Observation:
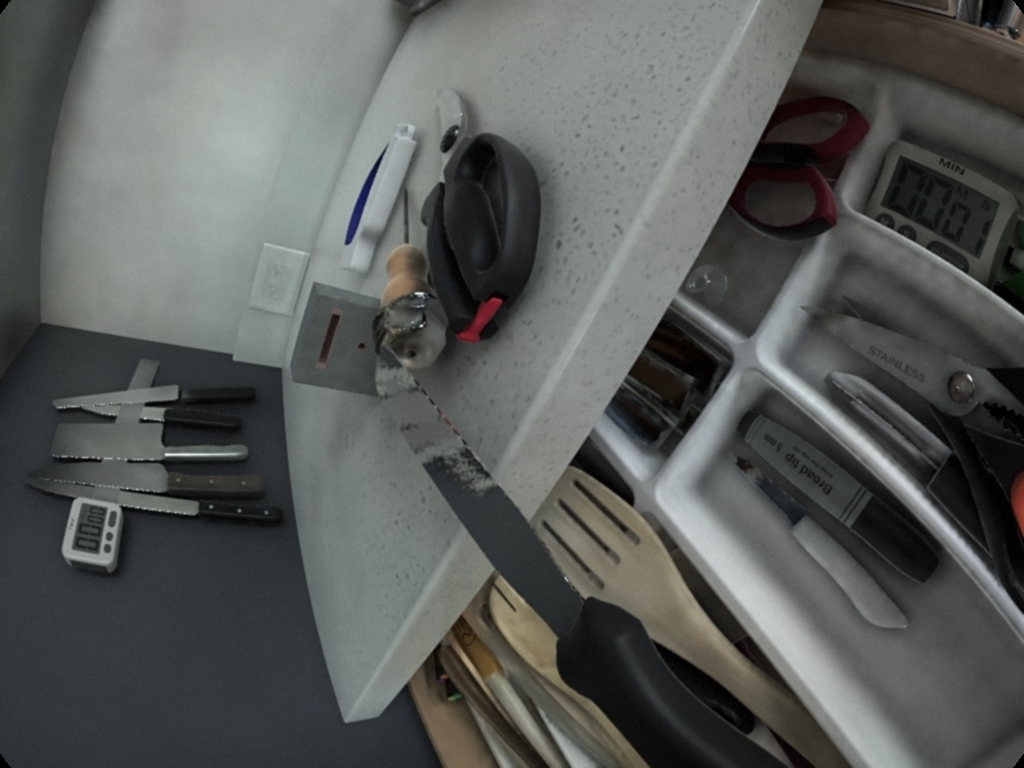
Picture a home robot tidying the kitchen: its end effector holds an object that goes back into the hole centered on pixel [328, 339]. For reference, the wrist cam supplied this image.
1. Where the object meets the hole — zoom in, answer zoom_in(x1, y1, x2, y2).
zoom_in(240, 200, 590, 550)
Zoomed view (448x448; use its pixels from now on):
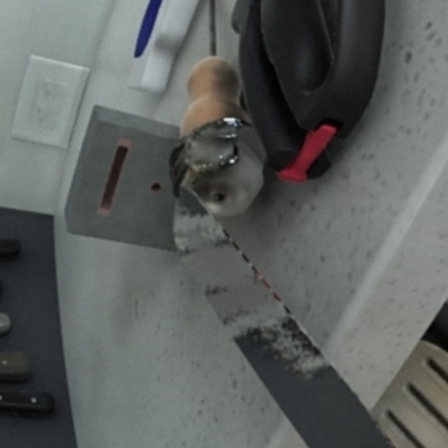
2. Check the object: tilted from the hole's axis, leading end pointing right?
No
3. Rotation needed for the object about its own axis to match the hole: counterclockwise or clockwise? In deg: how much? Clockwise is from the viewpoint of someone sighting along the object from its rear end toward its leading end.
Clockwise, 12 degrees
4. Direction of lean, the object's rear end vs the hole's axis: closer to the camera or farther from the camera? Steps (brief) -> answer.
If it were straight, the object would be seen about 29° from end-on
It's seen about 37° from end-on
Its rear end leans 37 - 29 = 8° farther from the camera, so its leading end points closer to the camera
=> Farther
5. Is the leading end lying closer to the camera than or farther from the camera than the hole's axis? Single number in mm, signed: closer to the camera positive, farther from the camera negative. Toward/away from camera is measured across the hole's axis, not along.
3.6
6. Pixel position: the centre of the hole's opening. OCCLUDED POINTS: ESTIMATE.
[113, 178]
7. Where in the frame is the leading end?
[175, 209]
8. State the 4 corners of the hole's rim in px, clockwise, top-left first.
[118, 145], [128, 147], [109, 209], [99, 207]
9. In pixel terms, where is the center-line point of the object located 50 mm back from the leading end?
[230, 287]
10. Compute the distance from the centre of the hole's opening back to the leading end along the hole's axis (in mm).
59.5 mm
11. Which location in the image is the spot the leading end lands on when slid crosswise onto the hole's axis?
[134, 237]
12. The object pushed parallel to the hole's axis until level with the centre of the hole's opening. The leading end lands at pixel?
[147, 155]
